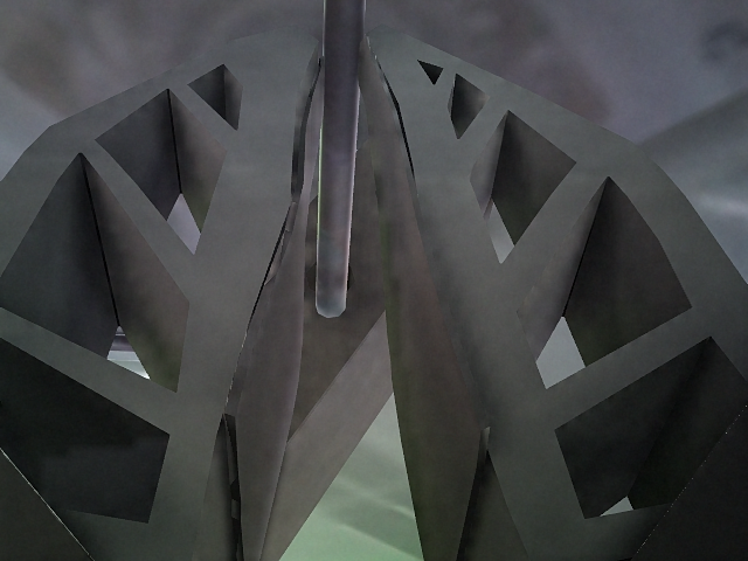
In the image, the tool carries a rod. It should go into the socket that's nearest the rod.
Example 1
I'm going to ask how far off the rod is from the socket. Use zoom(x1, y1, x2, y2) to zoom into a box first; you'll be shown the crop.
zoom(200, 120, 500, 420)
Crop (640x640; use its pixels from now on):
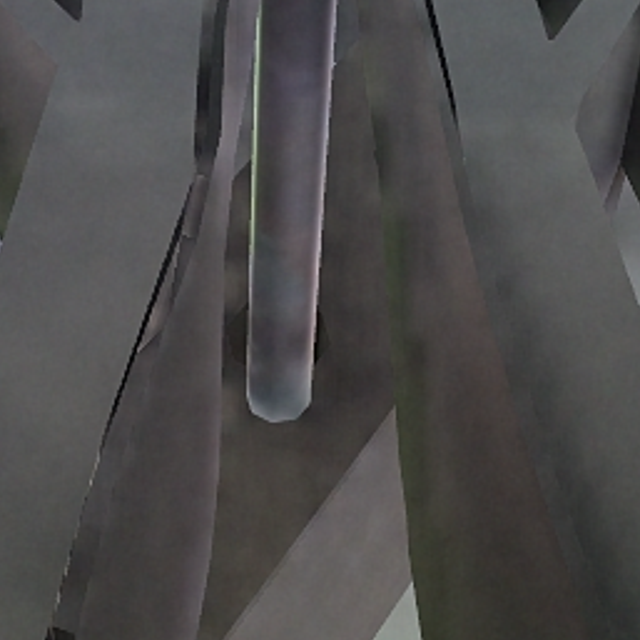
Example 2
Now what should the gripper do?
Tilt the rod's rear end 6.6° closer to the camera, pivoting on its leading end. Move the rod 6.8 mm farther from the camera. Then slide it straight in.
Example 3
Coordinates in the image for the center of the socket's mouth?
(278, 335)
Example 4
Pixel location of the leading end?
(278, 398)
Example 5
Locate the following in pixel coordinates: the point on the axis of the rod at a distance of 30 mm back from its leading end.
(293, 77)
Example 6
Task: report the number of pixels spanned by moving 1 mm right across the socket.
13.0
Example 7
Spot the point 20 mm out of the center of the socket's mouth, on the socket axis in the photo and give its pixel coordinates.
(286, 159)
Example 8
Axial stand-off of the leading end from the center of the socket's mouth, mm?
1.3 mm
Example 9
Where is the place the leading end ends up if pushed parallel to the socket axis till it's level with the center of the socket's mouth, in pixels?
(277, 408)
